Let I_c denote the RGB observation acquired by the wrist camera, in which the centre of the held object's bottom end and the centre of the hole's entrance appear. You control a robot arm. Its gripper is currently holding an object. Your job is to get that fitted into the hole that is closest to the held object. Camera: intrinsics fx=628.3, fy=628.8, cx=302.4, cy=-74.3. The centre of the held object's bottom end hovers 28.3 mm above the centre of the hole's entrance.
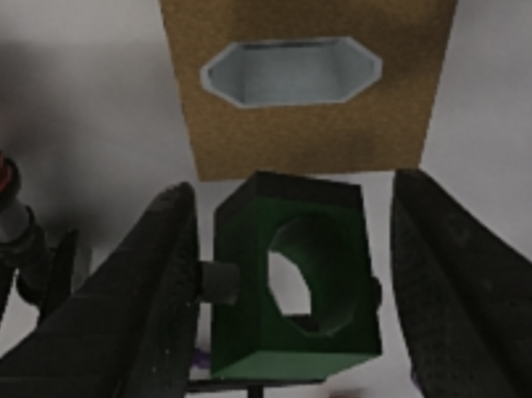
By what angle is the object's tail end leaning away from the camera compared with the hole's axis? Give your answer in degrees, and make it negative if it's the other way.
5
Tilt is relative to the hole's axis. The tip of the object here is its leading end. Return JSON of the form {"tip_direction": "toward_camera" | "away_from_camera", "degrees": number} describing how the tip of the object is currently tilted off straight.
{"tip_direction": "toward_camera", "degrees": 5}
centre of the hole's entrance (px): [291, 74]
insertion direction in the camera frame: [-0.06, -0.65, 0.76]
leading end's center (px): [286, 196]
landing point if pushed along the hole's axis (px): [281, 75]
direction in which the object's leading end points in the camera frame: [-0.07, -0.72, 0.69]
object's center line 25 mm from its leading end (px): [294, 349]
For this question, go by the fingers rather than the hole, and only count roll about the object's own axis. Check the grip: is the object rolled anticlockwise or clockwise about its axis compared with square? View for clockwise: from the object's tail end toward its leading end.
clockwise
